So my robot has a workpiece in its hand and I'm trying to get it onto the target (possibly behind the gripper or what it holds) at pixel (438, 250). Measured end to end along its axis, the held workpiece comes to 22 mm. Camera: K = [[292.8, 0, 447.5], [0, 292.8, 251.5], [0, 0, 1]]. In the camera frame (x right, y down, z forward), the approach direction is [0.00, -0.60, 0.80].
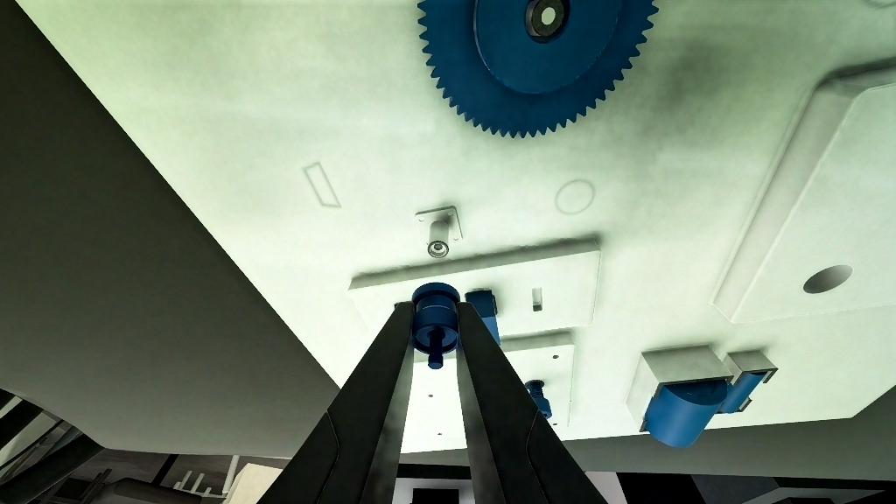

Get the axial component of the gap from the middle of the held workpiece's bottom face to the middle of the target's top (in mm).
29.0 mm
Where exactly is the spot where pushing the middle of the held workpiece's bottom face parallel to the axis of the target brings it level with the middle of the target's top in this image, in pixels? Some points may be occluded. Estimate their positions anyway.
(438, 243)
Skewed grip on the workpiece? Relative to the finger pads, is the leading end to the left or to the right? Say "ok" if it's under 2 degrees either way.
ok
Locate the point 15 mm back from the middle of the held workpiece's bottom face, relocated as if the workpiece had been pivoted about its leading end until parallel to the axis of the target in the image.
(434, 340)
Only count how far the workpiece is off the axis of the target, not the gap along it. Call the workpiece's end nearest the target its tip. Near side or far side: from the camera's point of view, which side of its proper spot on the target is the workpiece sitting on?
Near side
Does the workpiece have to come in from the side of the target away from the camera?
No
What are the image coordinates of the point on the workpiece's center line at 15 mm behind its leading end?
(435, 340)
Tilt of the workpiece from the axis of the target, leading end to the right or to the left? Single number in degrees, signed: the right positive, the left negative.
-1.4
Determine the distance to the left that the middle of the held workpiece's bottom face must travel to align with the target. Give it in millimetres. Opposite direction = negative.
0.2
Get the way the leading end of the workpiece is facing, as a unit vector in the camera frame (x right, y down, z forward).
[-0.02, -0.61, 0.79]
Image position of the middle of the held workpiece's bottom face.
(436, 298)
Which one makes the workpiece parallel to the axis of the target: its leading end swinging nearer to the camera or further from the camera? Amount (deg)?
further, 0.3 degrees
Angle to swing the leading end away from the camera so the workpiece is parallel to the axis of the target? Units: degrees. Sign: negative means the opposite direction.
0.3
